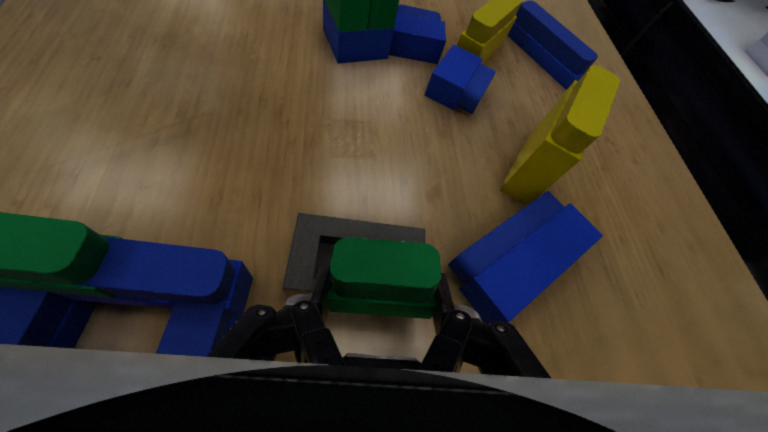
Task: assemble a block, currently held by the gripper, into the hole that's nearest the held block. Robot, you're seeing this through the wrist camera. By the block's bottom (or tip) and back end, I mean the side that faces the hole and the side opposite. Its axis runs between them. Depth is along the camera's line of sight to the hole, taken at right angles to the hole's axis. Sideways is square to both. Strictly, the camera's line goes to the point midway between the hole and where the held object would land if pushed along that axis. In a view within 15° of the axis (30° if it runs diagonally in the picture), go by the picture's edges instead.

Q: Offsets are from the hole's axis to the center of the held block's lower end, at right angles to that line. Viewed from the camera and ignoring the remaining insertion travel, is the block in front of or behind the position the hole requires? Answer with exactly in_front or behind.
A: in_front
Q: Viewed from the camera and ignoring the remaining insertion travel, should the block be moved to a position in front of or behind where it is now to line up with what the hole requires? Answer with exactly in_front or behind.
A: behind
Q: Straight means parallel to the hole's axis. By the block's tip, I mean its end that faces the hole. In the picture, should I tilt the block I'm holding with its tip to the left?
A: Yes
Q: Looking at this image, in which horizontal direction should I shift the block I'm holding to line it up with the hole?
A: To the left.
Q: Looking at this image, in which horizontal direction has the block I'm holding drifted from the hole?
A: To the right.
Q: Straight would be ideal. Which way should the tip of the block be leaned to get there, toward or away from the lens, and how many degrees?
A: Away from the lens, 7°
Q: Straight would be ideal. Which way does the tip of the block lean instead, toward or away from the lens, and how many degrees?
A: Toward the lens, 7°
